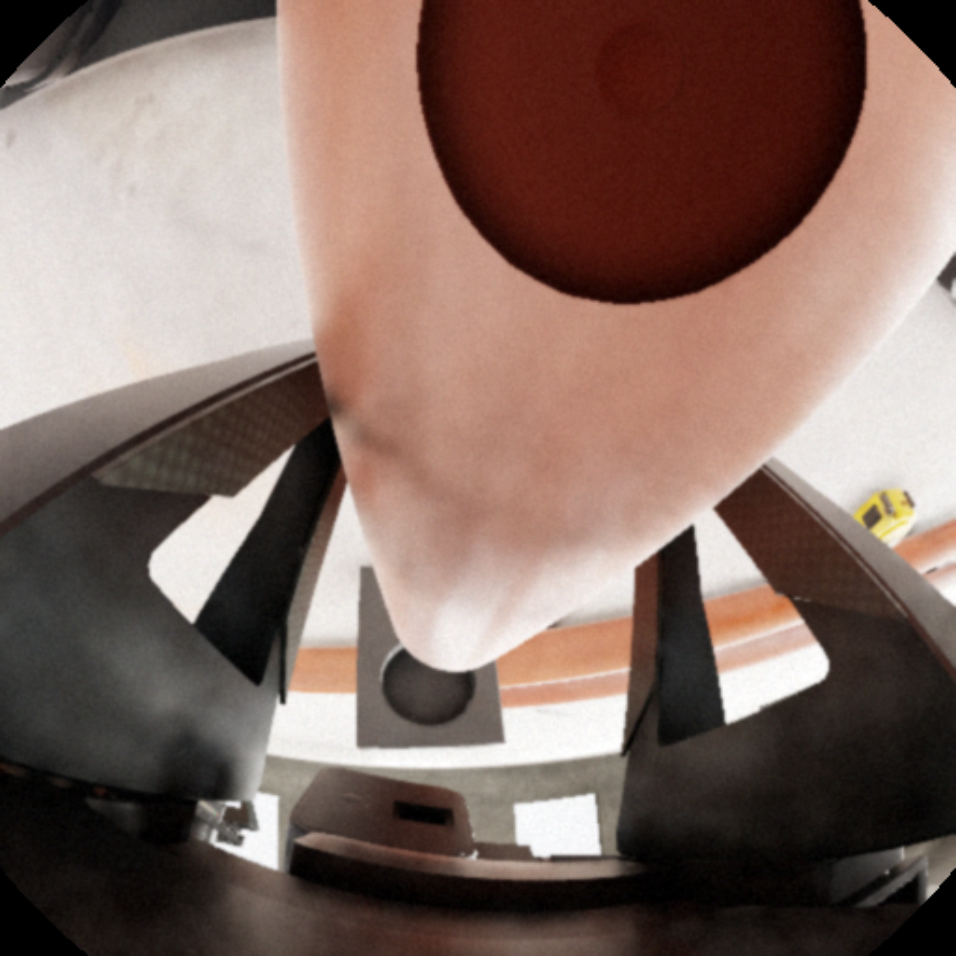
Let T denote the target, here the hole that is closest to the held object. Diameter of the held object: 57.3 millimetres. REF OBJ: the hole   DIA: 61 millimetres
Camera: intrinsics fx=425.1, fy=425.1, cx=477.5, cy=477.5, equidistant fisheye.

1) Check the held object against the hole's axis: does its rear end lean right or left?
Left
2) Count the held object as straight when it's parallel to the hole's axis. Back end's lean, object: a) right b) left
b
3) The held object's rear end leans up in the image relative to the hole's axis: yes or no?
No
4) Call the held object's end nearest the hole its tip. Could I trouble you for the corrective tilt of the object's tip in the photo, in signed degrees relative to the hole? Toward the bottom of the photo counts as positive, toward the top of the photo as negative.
+10°
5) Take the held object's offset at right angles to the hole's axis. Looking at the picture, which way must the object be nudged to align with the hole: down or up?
Down
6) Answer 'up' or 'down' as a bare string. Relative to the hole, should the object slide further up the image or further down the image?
down
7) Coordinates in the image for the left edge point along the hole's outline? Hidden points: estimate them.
(380, 675)
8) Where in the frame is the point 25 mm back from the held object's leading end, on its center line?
(460, 593)
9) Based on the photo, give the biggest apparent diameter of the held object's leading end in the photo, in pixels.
129
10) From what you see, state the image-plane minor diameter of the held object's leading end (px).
123
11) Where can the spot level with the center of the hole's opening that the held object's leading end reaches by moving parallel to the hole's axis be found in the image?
(436, 664)
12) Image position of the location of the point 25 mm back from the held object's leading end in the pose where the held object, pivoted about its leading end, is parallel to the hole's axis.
(463, 583)
